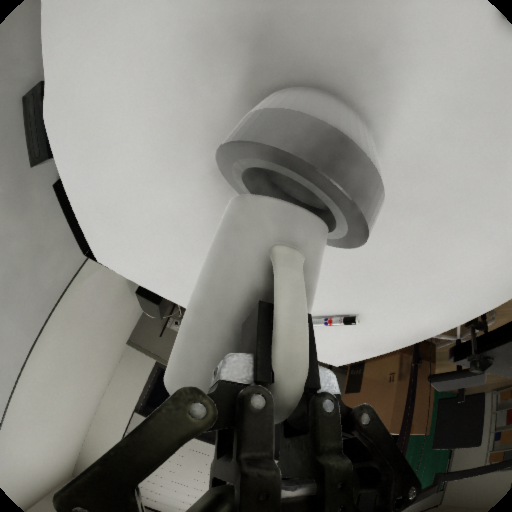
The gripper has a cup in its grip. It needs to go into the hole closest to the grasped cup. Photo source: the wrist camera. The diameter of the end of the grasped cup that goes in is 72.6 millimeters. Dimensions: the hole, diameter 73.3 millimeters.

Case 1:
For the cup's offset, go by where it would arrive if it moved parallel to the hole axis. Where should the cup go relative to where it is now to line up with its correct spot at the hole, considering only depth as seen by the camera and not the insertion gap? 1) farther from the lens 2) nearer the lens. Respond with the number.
2
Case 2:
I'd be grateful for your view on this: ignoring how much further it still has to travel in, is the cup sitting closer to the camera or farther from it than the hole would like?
farther
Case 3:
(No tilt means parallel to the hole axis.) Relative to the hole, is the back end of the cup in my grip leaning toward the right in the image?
Yes
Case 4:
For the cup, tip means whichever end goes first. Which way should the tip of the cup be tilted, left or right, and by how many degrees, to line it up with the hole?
Right, 13.9 degrees
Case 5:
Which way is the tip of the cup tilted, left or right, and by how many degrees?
Left, 13.9 degrees
